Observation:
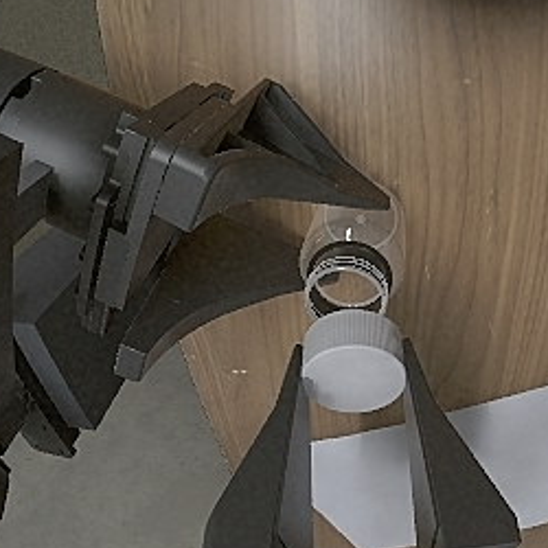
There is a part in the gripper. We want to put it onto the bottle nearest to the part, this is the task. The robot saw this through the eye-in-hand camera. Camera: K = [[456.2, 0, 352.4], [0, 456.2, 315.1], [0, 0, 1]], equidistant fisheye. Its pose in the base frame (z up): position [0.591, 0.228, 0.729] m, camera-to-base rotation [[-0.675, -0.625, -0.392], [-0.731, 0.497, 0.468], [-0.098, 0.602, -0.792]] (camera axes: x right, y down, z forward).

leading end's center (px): (351, 344)
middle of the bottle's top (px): (344, 302)
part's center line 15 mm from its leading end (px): (351, 375)
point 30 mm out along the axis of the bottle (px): (335, 353)
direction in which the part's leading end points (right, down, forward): [-0.01, -0.68, 0.74]
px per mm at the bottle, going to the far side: 2.1
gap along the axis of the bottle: 17 mm
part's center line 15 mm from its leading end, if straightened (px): (346, 372)
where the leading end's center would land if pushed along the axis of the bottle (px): (355, 316)
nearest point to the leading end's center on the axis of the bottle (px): (339, 330)

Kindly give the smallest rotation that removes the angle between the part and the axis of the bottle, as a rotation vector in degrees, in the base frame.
[-1, 8, 0]

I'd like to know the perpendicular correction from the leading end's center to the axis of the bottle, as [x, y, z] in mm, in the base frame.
[7.5, -1.1, 0.0]

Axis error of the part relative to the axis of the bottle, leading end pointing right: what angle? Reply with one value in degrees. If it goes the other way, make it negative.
-7

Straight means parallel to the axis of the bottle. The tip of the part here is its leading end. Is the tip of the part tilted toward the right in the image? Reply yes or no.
no

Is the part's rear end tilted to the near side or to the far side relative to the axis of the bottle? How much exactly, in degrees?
far side, 5°

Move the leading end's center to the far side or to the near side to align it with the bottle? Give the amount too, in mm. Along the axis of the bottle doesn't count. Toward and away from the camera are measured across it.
near side, 6 mm

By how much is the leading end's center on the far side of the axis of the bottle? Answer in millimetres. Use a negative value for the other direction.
+6
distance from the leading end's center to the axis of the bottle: 8 mm
